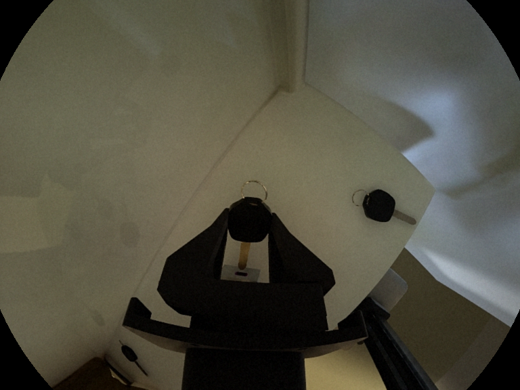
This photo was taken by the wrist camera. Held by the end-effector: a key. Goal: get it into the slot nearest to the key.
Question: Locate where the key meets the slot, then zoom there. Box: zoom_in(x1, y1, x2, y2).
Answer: zoom_in(190, 220, 290, 320)
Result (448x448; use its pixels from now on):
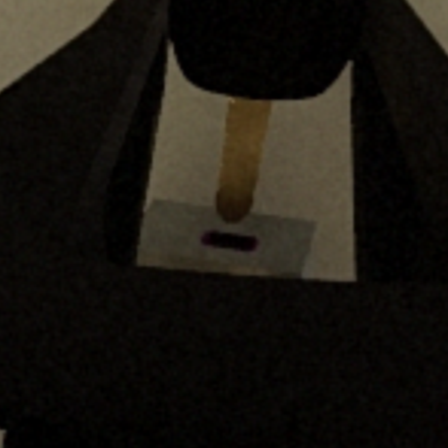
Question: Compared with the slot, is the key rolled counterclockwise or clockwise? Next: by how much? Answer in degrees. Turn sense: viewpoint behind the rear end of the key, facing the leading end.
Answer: Hard to tell from this view: probably between 9° counterclockwise and 40° counterclockwise. I'd look again from closer, or from another side.
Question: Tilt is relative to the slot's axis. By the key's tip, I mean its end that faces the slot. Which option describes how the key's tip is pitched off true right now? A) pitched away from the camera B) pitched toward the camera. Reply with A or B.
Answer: A
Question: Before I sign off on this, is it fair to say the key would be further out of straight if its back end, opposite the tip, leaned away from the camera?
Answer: No
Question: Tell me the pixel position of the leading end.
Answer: (230, 220)
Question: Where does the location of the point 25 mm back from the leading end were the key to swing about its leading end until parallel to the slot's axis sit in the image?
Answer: (228, 122)
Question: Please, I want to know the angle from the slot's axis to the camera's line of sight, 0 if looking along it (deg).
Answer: 51
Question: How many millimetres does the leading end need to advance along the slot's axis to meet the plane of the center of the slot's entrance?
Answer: 3.9 mm
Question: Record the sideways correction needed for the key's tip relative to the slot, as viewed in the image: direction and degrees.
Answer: Right, 7°
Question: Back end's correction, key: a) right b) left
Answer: b
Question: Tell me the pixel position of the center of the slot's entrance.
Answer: (229, 241)
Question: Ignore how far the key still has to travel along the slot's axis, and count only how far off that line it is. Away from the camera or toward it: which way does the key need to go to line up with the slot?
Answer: toward
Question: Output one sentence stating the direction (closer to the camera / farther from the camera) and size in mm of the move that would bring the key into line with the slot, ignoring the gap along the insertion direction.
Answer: Move it 2.3 mm closer to the camera.
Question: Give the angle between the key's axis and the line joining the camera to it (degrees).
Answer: 40
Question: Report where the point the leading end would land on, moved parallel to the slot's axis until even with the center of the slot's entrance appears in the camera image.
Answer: (231, 234)
